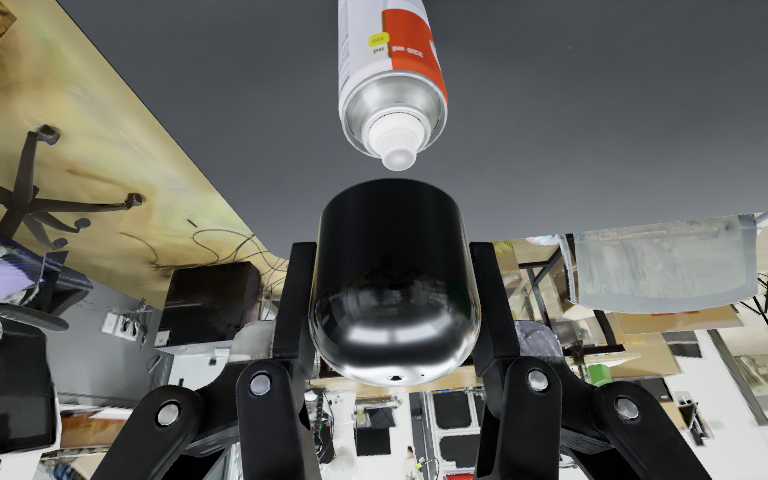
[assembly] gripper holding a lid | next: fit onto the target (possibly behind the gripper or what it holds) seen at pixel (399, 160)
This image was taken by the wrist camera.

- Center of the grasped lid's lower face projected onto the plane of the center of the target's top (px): (384, 155)
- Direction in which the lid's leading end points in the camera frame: [-0.01, -0.80, 0.60]
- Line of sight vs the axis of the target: 47 deg
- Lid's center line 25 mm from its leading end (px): (393, 290)
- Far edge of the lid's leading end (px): (396, 268)
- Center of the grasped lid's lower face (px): (391, 230)

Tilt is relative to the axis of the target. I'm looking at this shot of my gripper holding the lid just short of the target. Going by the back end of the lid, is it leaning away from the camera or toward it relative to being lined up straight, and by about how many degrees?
Toward the camera, 7°
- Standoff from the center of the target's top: 38.0 mm
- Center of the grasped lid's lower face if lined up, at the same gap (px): (408, 234)

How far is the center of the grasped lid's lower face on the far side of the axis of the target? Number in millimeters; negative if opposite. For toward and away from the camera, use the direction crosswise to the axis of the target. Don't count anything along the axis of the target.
-4.0

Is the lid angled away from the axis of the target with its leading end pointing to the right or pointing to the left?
Right

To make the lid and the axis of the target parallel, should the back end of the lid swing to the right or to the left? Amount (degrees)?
3 deg right
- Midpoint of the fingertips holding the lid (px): (391, 250)
